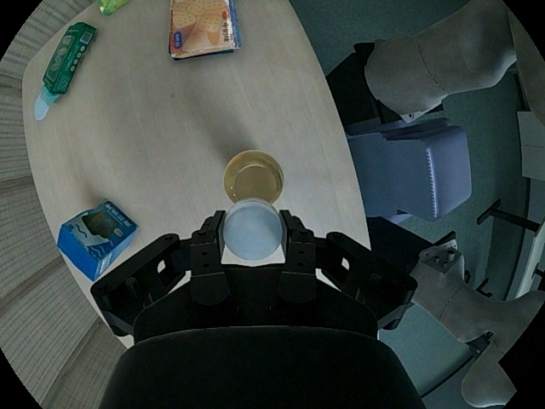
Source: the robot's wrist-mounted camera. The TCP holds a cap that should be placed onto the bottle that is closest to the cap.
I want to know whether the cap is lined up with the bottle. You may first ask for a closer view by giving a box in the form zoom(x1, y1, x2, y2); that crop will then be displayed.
zoom(160, 130, 330, 300)
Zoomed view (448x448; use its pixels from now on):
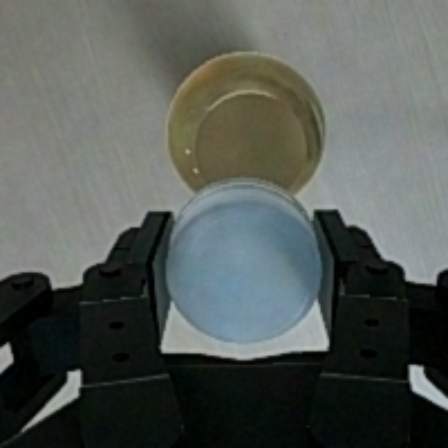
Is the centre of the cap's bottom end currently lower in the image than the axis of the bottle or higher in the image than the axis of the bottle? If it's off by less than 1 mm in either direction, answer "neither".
Lower
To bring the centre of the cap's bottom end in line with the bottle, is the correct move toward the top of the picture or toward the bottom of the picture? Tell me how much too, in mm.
24 mm up
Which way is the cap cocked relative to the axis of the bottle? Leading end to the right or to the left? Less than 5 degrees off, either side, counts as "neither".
neither
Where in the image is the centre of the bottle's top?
(250, 149)
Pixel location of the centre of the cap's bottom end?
(243, 247)
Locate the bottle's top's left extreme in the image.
(193, 151)
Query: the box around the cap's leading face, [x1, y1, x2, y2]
[170, 176, 315, 311]
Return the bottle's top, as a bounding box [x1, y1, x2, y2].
[194, 93, 306, 204]
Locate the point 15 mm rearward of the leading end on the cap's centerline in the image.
(243, 270)
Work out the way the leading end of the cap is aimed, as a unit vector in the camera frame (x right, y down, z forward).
[-0.10, -0.30, 0.95]
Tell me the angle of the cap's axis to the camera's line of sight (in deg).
23
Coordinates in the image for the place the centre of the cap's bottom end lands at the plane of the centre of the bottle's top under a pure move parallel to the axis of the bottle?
(241, 224)
